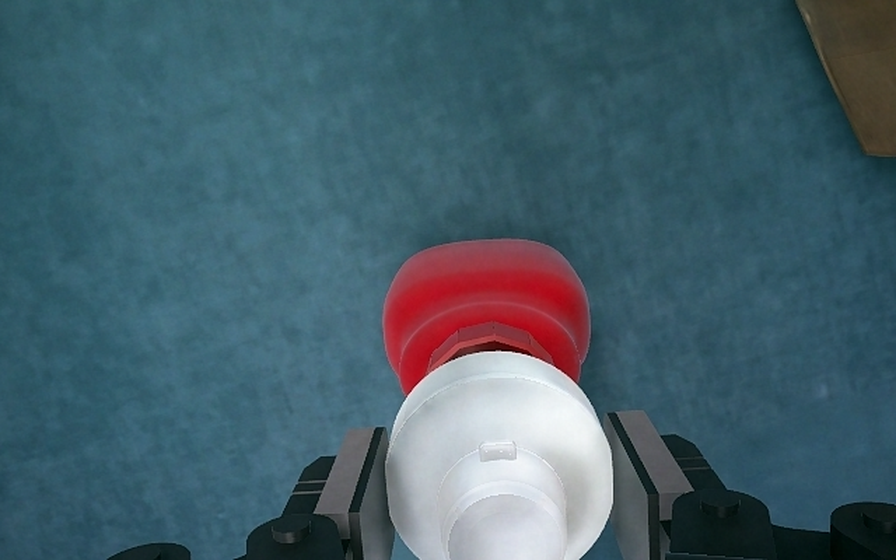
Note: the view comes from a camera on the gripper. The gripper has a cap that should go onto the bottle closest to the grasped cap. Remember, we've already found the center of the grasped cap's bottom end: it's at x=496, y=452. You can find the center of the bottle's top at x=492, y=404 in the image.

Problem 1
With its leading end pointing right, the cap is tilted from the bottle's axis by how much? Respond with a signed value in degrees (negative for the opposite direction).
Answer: 0

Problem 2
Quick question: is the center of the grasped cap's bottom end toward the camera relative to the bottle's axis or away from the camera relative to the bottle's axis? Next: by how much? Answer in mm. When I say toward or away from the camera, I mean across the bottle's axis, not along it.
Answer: Toward, 6.2 mm

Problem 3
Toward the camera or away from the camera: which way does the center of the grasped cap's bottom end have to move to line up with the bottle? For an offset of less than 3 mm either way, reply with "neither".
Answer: Away

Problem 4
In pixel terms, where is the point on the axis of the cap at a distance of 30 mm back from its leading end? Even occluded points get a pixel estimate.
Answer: x=503, y=529

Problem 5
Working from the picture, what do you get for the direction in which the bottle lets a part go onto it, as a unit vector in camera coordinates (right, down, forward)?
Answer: [0.03, -0.20, 0.98]

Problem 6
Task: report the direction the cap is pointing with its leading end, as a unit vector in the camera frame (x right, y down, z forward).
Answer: [0.02, -0.21, 0.98]

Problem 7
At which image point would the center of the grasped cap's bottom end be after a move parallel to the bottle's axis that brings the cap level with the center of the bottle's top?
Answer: x=491, y=380
